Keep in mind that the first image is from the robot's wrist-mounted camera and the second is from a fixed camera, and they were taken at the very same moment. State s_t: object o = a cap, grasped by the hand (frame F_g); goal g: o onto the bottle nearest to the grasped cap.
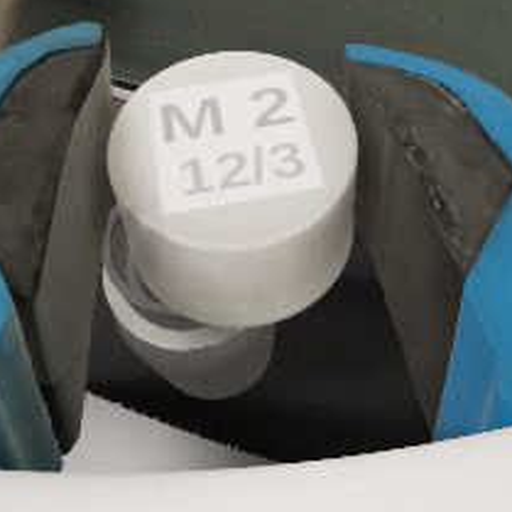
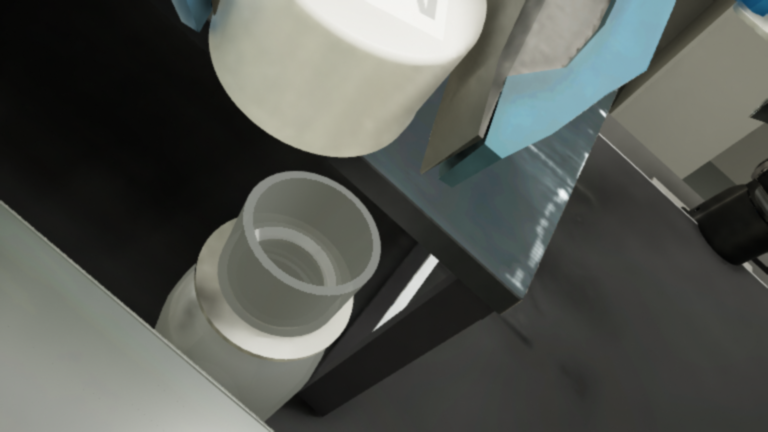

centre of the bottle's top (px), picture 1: [173, 242]
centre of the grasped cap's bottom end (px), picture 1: [240, 225]
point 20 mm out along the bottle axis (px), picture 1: [162, 215]
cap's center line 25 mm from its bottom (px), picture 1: [231, 145]
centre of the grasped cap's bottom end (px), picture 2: [320, 61]
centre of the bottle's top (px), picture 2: [316, 229]
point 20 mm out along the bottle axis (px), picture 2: [351, 178]
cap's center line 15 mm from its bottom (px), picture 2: [350, 6]
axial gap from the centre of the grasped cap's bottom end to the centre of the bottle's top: 3.63 cm
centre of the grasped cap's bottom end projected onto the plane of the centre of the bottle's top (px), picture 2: [263, 175]
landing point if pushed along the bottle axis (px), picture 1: [244, 273]
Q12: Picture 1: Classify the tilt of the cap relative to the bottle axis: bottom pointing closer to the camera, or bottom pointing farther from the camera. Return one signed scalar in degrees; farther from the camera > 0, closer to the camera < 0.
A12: -12.5
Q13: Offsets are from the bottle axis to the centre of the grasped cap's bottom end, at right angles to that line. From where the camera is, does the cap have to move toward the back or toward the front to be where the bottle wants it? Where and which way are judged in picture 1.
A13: back
